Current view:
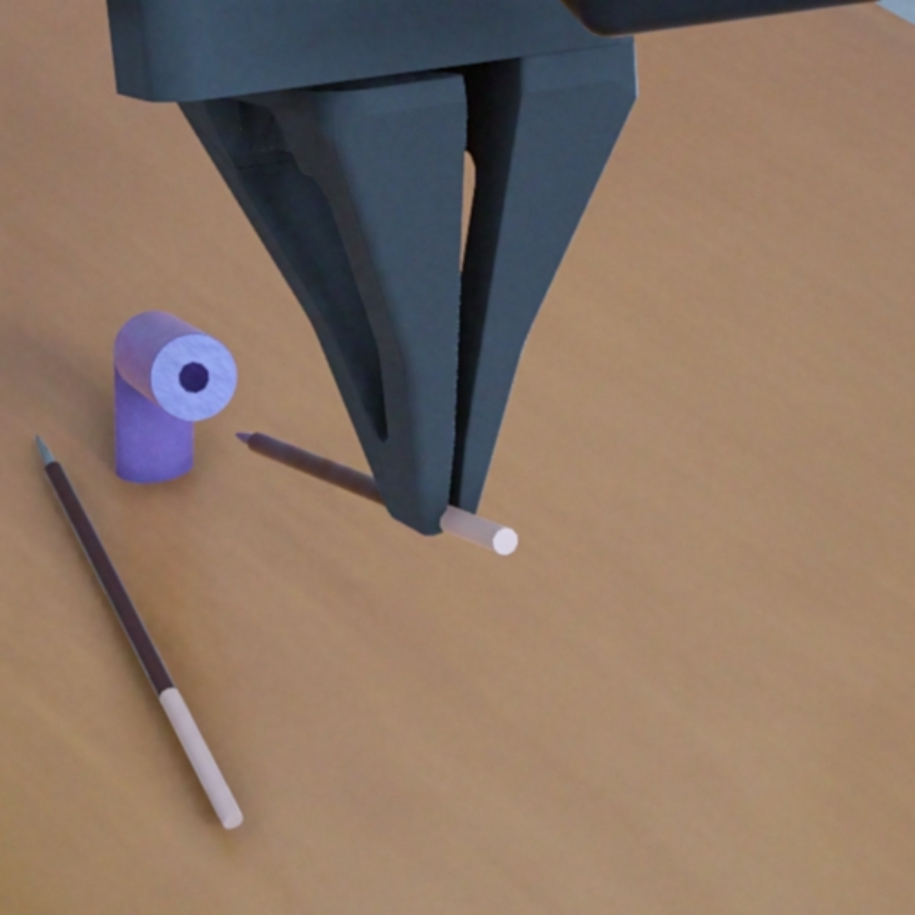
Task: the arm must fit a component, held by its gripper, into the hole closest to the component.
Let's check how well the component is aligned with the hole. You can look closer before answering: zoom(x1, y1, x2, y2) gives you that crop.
zoom(130, 330, 310, 510)
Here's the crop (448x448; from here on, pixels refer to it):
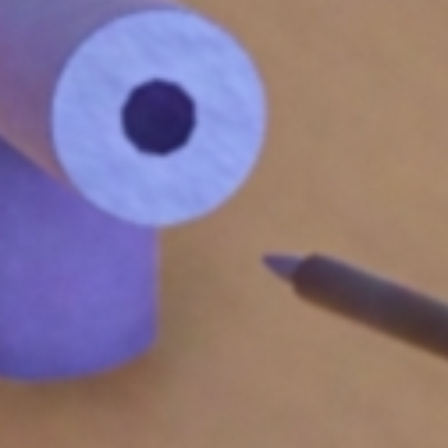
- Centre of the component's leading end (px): (263, 258)
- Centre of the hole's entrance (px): (158, 117)
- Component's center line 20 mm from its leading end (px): (353, 294)
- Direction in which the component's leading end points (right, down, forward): [-0.41, -0.14, 0.90]
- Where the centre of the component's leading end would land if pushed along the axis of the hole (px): (215, 224)
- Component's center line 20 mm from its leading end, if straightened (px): (322, 300)
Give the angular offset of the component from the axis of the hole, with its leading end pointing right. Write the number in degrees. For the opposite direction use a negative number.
-7
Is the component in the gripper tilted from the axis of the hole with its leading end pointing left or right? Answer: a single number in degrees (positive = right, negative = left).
-7
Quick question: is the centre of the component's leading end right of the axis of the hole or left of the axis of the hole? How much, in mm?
Right, 4.4 mm
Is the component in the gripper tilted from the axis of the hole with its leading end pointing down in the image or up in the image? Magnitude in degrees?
Down, 1°
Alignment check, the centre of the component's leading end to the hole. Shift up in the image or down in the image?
Up
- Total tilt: 7°
